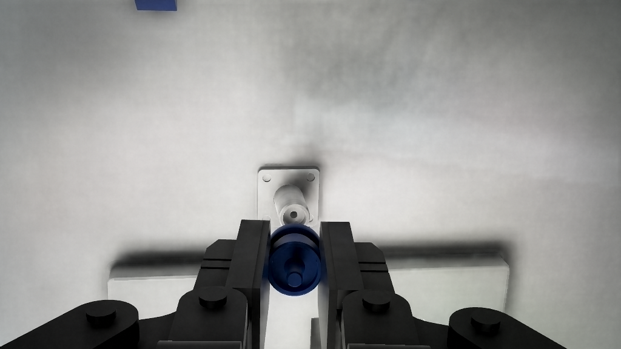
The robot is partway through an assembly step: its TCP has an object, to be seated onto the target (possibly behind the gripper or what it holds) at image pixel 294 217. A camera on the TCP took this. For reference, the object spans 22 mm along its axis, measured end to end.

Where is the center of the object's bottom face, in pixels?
(294, 250)
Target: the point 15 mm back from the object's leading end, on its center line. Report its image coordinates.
(294, 270)
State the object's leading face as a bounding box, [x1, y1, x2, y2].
[265, 222, 323, 278]
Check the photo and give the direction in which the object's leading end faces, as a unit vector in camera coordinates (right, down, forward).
[-0.02, -0.19, 0.98]
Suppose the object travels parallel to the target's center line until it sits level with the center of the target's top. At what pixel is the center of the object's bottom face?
(288, 229)
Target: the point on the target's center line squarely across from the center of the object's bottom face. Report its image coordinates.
(301, 238)
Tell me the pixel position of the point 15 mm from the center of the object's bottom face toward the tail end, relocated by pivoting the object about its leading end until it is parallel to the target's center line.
(302, 277)
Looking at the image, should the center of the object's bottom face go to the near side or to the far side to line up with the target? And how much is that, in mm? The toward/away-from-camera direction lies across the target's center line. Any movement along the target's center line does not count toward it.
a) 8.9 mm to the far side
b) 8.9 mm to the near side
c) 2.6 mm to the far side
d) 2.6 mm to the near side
d
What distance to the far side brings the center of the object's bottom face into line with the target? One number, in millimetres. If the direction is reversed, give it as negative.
-2.6
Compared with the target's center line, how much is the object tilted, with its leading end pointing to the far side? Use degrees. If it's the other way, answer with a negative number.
9
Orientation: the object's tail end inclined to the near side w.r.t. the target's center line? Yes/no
yes
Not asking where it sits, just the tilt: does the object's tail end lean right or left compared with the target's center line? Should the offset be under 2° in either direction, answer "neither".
left
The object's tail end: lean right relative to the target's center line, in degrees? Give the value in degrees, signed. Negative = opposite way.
-4
